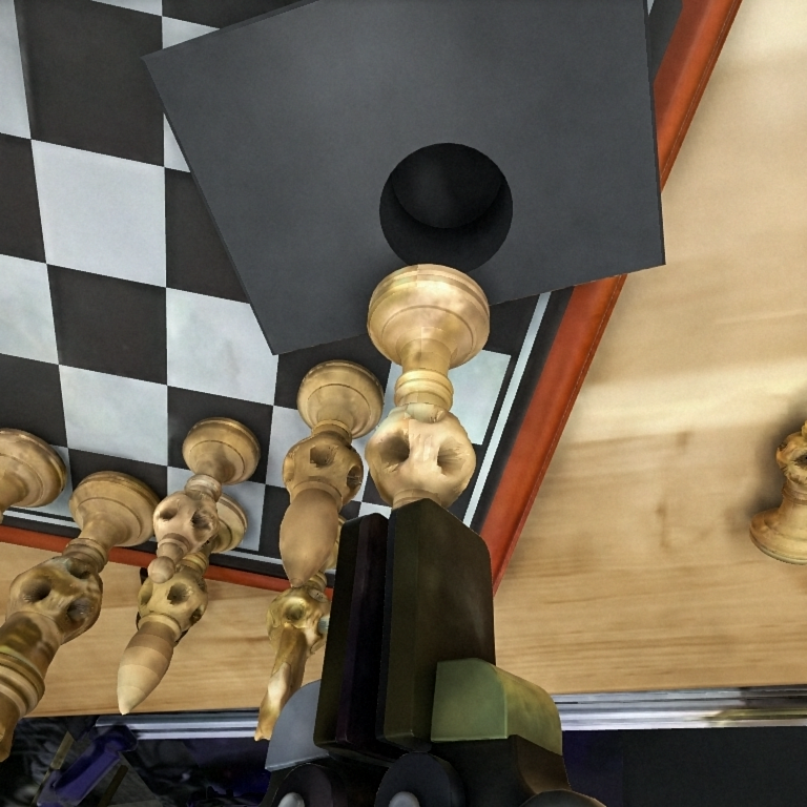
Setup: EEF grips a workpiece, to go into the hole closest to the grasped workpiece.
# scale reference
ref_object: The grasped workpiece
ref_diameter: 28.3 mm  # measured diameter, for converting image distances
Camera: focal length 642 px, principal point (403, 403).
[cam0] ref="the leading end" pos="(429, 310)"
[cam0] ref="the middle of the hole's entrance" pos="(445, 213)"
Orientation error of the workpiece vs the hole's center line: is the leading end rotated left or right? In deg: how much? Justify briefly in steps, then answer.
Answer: Leading end at (429, 310)
50 mm back along its center line: (415, 488)
If it were straight, that would be at (421, 434)
The difference has a component of 4.2 px left
At about 5.56 px/mm, that's 4.2 / 5.56 = 0.8 mm
Its back end leans asin(0.8 / 50) = 1° that way, so its leading end points right
So: Right, 1 degree
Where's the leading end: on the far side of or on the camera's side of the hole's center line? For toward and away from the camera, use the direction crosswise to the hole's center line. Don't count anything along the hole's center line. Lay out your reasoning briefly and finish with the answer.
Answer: Leading end at (429, 310), hole at (445, 213)
Gap along the axis ≈ 8.9 mm
Pushed straight in, it lands at (430, 294)
Its miss has a component of 81.8 px away from the camera
Scale that way ≈ 4.01 px/mm
Offset = 81.8 / 4.01 = 20.4 mm
So: Far side
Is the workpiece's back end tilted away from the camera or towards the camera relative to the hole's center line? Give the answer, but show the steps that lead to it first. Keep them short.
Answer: Leading end at (429, 310)
50 mm back along its center line: (415, 488)
If it were straight, that would be at (421, 434)
The difference has a component of 61.4 px away from the camera
At about 4.35 px/mm, that's 61.4 / 4.35 = 14.1 mm
Its back end leans asin(14.1 / 50) = 16° that way, so its leading end points towards the camera
So: Away
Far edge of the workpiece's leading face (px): (427, 352)
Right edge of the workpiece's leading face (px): (489, 313)
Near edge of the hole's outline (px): (449, 142)
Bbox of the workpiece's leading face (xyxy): [370, 261, 489, 352]
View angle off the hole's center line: 17 degrees
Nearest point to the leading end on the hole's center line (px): (445, 225)
